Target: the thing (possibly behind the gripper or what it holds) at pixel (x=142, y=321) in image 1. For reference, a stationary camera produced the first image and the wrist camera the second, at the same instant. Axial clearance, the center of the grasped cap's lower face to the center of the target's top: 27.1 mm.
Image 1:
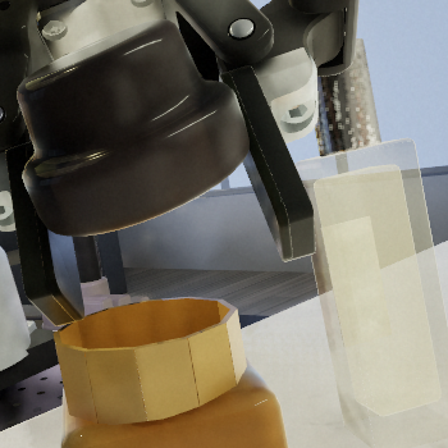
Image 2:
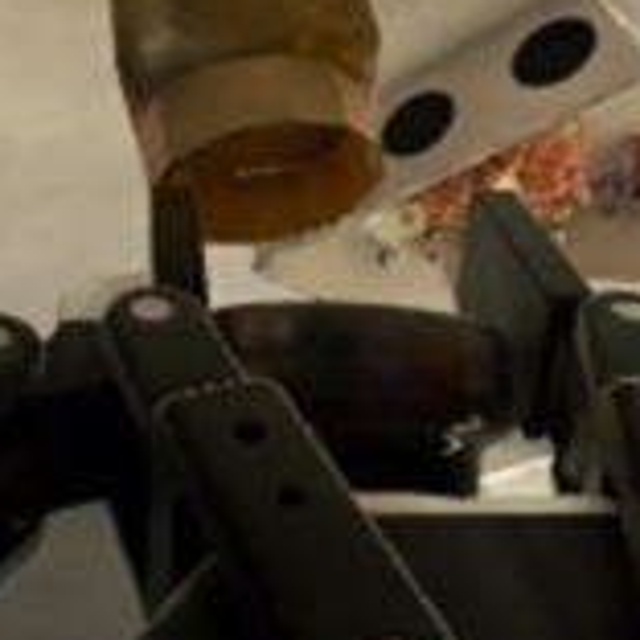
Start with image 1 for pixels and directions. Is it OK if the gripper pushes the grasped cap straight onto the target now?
No. Swing the grasped cap's back end 12° right and 14° to the far side, pivoting on its leading end. Move the grasped cap 0.58 cm left and 0.47 cm to the near side. Then slide it straight on.
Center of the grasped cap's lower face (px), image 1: (146, 188)
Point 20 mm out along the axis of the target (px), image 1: (125, 228)
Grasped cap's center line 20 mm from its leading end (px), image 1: (110, 102)
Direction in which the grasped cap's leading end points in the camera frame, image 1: [0.41, 0.86, 0.30]
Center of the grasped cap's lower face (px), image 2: (344, 326)
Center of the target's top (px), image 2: (268, 188)
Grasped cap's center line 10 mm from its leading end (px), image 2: (343, 397)
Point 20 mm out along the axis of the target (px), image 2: (293, 301)
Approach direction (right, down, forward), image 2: [-0.14, -0.81, 0.57]
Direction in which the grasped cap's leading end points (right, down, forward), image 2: [0.06, -0.93, 0.36]
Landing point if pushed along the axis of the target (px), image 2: (305, 169)
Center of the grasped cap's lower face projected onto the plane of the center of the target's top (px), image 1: (168, 311)

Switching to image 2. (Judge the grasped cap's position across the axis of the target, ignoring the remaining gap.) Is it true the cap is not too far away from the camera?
Yes

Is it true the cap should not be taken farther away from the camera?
No
